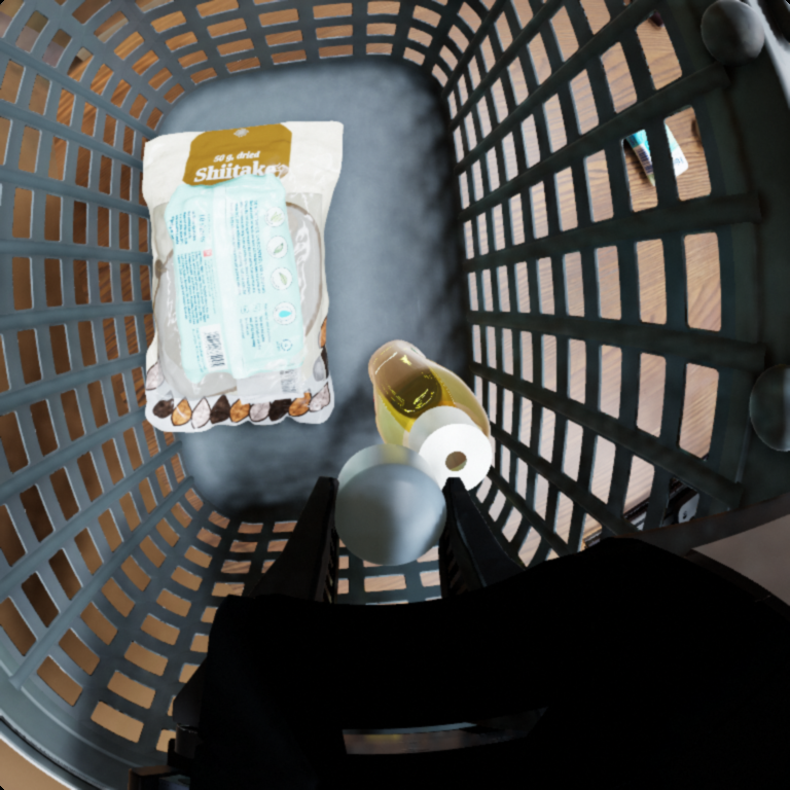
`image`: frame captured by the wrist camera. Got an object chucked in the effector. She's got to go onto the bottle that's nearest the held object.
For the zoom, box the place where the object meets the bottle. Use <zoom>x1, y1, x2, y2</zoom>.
<zoom>220, 270, 590, 640</zoom>
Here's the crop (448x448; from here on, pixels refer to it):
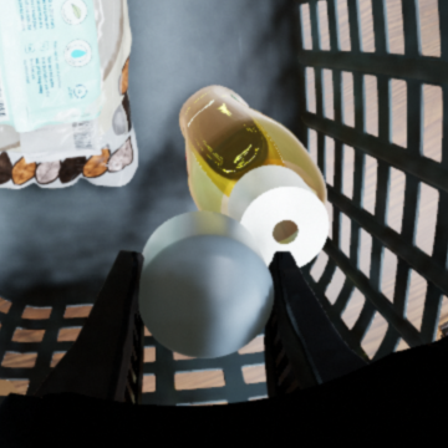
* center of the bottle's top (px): (285,232)
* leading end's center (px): (201,268)
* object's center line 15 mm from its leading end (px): (205,291)
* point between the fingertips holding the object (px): (204,265)
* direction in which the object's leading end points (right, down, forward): [-0.08, -0.14, 0.99]
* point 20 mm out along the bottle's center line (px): (303,262)
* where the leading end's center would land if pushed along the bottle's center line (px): (199,257)

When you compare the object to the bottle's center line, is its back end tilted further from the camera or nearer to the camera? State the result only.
nearer

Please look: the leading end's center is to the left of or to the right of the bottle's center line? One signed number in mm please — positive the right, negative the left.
-26.2

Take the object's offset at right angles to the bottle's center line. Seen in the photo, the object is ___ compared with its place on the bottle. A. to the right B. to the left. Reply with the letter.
B
